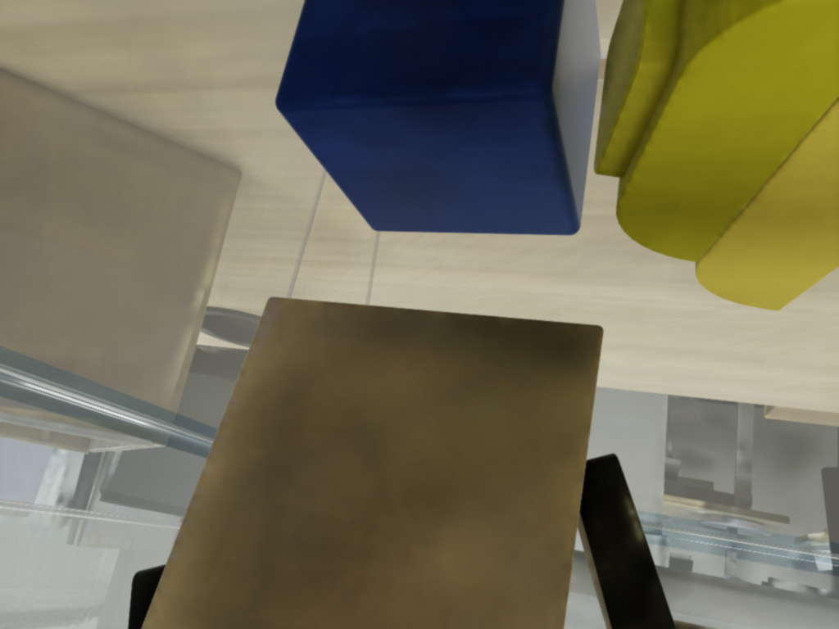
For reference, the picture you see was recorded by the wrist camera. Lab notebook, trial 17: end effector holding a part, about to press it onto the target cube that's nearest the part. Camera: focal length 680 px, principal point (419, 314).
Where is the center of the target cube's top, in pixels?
(439, 179)
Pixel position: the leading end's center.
(443, 376)
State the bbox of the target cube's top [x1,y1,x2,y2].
[269, 92, 579, 239]
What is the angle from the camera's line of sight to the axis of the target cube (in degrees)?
60.5
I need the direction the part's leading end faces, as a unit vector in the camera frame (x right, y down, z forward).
[0.20, -0.89, 0.42]
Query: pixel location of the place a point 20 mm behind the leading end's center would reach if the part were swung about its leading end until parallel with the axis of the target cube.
(423, 487)
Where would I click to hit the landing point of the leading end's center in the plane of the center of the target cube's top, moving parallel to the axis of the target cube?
(476, 185)
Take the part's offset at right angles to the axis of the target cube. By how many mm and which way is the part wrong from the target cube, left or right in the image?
7.5 mm right
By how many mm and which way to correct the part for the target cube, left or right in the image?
7.5 mm left
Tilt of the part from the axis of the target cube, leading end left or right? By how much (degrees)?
1.6° right
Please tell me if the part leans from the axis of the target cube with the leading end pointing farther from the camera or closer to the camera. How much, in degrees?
6.4° farther
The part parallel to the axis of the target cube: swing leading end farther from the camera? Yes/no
no
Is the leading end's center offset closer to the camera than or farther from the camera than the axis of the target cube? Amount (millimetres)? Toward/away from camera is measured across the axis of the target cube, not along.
0.4 mm closer
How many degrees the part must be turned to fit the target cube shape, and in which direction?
9.1° counterclockwise
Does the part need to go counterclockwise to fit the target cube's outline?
Yes
